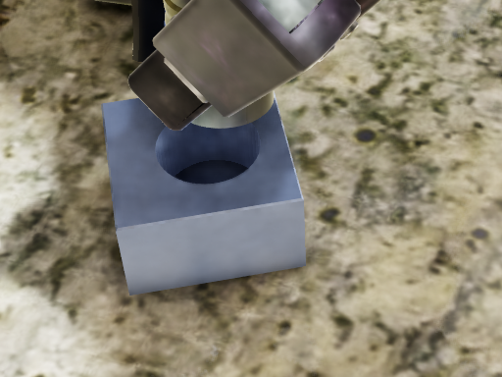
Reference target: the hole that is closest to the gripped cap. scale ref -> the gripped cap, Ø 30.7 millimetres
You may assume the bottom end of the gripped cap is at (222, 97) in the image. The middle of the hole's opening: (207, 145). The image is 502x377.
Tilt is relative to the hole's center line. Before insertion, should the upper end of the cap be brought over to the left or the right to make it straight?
left
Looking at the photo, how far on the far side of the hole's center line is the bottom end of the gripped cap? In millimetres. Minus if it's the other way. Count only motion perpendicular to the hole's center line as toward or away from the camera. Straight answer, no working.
12
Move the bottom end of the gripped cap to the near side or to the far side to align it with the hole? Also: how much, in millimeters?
Near side, 12 mm
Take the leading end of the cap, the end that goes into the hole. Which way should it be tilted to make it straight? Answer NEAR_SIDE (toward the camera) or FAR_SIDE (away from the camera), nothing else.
FAR_SIDE
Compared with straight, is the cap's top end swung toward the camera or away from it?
The top end is swung away from the camera.
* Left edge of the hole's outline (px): (155, 150)
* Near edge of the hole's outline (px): (211, 183)
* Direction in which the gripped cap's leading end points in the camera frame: [0.02, 0.77, 0.64]
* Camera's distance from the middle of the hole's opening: 34.4 cm
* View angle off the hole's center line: 45 degrees
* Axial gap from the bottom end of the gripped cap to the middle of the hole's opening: 8 mm
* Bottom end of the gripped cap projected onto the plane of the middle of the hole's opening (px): (224, 116)
